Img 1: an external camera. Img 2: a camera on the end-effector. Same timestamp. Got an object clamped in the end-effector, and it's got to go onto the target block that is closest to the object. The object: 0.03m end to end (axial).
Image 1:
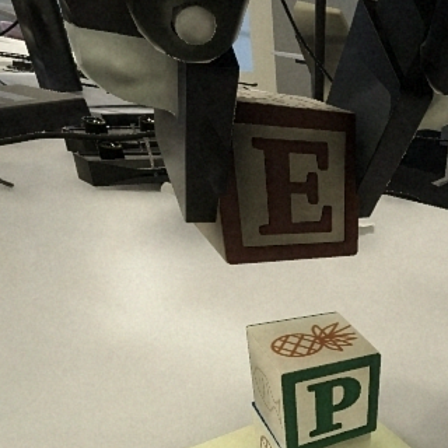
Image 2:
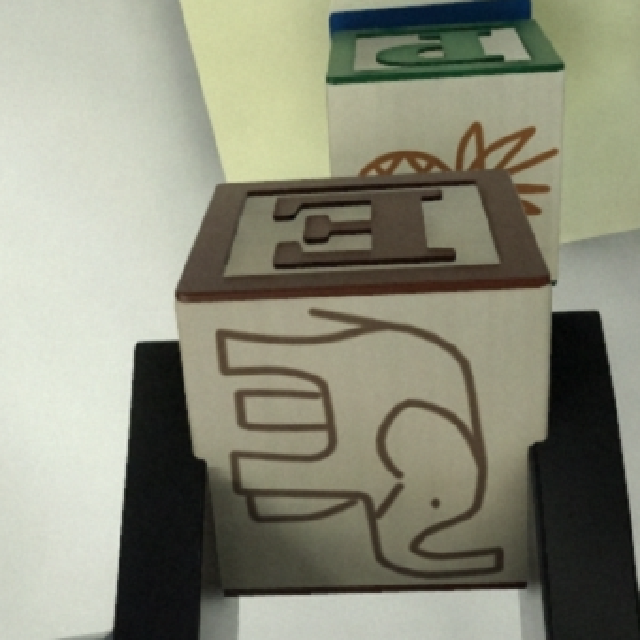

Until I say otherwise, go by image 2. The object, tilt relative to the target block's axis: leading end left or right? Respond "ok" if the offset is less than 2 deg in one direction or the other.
ok
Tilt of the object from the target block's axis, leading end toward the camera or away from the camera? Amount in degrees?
Away, 1 deg
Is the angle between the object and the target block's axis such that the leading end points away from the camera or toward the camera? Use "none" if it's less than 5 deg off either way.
none
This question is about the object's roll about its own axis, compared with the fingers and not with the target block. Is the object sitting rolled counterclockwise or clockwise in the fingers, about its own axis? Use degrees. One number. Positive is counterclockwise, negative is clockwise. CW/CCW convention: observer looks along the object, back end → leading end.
-1
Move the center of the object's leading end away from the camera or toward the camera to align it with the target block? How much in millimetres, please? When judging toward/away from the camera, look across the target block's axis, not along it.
Toward, 2 mm
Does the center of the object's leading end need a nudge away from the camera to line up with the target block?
No
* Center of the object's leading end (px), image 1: (274, 240)
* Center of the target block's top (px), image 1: (313, 339)
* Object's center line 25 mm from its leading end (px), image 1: (266, 121)
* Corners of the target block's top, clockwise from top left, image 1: (244, 325), (338, 310), (382, 353), (280, 376)
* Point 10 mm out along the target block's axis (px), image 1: (312, 307)
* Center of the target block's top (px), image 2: (446, 186)
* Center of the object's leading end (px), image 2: (367, 309)
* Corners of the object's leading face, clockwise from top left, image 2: (215, 182), (509, 167), (505, 426), (242, 435)
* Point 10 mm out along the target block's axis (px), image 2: (450, 213)
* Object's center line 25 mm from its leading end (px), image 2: (368, 424)
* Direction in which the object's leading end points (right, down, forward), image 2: [0.04, -0.45, 0.89]
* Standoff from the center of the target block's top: 31 mm
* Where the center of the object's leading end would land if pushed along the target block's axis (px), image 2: (369, 211)
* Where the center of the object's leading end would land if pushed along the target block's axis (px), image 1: (282, 350)
